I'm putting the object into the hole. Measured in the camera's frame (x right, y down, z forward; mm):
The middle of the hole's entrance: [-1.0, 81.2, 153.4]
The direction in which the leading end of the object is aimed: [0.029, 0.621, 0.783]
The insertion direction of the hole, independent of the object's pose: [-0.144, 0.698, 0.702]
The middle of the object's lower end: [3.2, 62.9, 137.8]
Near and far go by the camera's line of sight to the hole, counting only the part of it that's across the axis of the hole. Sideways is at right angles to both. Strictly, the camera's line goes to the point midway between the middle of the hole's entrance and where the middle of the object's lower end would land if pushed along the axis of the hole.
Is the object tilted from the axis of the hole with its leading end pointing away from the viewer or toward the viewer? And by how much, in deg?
away, 10.0 deg
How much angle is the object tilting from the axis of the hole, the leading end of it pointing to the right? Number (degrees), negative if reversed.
6.4
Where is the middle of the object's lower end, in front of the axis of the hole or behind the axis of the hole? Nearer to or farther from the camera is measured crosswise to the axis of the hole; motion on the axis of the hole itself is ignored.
behind
